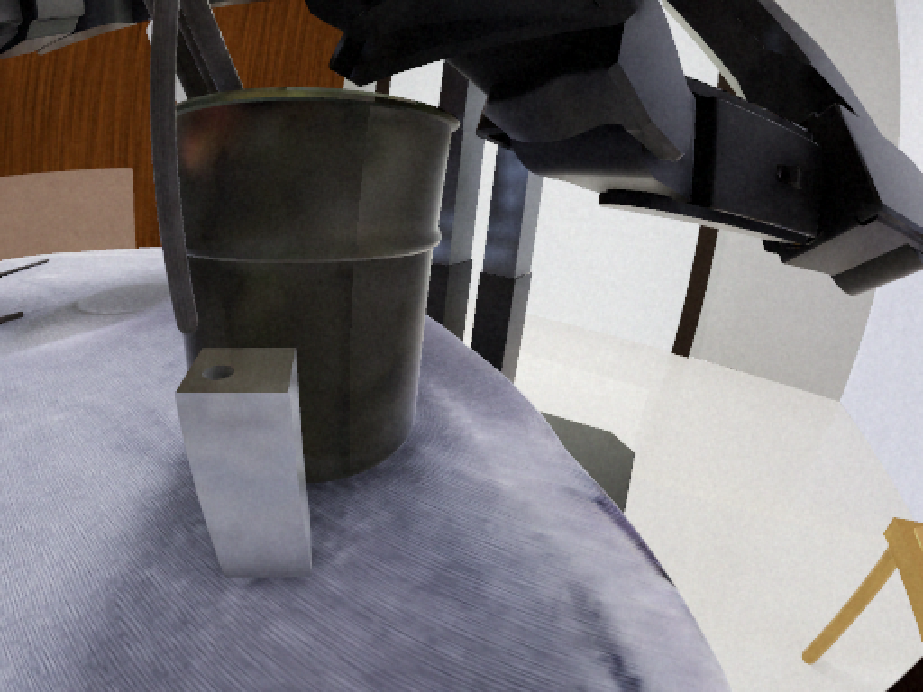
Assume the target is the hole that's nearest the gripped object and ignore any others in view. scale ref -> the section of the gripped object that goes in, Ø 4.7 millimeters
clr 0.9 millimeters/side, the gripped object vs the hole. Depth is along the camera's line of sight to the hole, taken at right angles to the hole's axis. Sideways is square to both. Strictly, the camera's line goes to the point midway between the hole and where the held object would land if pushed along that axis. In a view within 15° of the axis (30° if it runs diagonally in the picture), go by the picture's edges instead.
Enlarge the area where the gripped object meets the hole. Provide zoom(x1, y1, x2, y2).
zoom(50, 160, 290, 400)
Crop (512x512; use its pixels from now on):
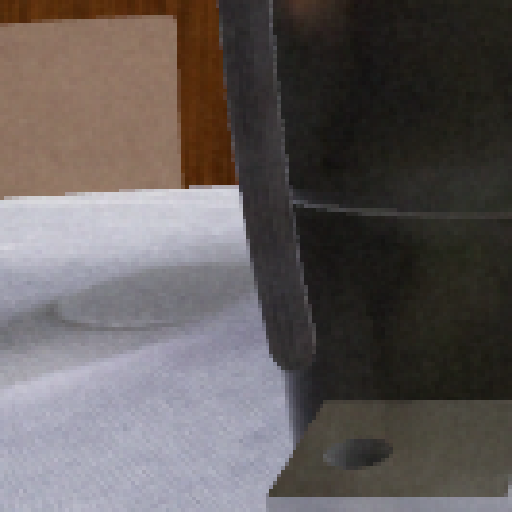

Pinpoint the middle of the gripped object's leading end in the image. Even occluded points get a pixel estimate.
[296, 365]

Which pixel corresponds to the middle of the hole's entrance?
[358, 452]

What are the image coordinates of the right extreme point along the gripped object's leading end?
[319, 359]

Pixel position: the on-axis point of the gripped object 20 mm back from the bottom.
[258, 142]

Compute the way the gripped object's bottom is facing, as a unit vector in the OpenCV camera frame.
[0.02, 0.93, 0.37]

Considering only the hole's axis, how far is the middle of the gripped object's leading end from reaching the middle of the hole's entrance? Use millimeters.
7 mm

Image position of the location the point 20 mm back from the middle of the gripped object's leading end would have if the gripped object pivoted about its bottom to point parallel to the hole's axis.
[283, 139]

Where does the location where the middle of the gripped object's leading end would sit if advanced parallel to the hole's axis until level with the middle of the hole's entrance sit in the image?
[305, 440]

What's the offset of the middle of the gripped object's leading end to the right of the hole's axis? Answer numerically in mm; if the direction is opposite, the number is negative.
-5

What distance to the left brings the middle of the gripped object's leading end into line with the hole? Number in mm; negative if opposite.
-5

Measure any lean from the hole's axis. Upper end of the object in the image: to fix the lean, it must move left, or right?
right

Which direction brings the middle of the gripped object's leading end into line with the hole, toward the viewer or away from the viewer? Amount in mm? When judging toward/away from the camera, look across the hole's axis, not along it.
4 mm toward

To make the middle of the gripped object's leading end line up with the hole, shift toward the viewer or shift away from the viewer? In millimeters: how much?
4 mm toward
